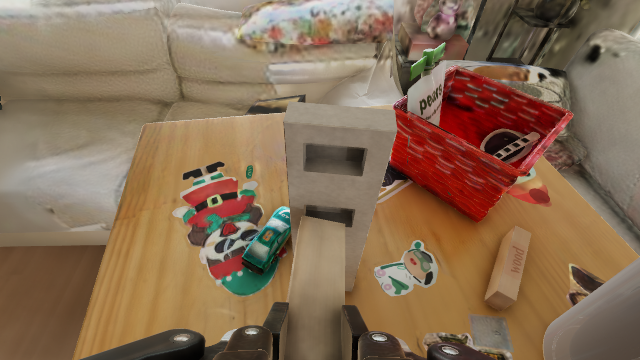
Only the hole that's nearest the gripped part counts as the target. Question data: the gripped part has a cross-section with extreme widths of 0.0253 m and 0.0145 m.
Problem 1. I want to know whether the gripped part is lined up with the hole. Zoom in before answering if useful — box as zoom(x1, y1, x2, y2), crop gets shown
zoom(170, 80, 450, 360)
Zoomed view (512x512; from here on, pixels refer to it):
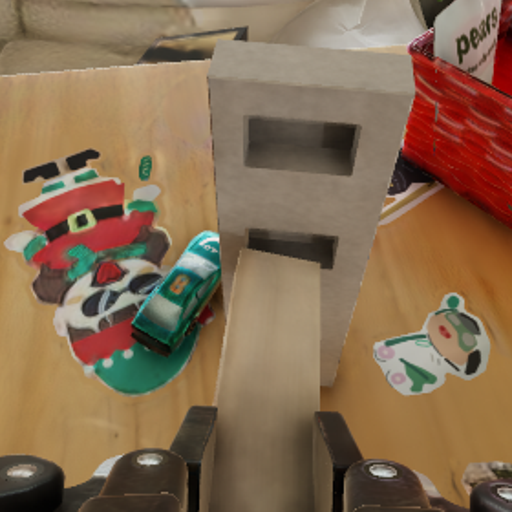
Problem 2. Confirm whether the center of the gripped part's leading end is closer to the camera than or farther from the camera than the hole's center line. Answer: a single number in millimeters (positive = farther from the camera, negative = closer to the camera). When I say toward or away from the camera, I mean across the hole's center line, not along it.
-0.1
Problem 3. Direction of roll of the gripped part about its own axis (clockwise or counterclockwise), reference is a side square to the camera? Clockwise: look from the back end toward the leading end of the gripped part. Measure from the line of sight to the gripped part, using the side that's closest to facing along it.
Clockwise
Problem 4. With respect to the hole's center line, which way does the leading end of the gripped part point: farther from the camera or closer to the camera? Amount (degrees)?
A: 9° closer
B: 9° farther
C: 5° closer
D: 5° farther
B
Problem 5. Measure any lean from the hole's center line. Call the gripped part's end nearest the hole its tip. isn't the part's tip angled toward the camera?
no
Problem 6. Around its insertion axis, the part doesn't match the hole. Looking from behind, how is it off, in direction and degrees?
Clockwise by 9°
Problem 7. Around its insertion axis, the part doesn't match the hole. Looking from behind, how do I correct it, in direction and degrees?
Counter-clockwise by 9°
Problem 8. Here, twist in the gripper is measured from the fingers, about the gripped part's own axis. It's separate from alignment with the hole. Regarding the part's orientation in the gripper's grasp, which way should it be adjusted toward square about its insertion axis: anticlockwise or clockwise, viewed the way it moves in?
Anticlockwise
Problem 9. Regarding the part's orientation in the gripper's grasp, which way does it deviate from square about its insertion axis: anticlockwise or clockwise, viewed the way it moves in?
Clockwise
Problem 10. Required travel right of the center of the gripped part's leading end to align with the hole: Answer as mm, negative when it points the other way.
3.7
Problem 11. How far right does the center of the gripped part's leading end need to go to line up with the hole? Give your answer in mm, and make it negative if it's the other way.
3.7
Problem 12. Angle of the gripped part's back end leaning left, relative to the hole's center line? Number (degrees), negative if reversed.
-1
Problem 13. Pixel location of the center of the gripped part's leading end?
(276, 269)
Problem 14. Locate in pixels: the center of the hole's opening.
(290, 249)
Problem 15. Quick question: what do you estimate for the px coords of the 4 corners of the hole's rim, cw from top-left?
(244, 227), (339, 236), (332, 270), (244, 261)
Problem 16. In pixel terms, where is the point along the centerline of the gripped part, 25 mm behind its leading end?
(270, 336)
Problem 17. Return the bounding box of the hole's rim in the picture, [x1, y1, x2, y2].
[244, 227, 339, 270]
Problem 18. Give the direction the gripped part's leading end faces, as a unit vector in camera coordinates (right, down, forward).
[0.07, -0.63, 0.77]
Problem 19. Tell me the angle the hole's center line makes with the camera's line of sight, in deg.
55
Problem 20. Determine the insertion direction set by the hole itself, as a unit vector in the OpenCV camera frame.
[0.10, -0.74, 0.66]
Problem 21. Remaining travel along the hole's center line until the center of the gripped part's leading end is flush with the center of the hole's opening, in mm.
8.4 mm
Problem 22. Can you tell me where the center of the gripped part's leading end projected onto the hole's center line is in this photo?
(288, 271)
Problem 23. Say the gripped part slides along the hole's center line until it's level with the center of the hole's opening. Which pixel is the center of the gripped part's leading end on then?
(278, 248)
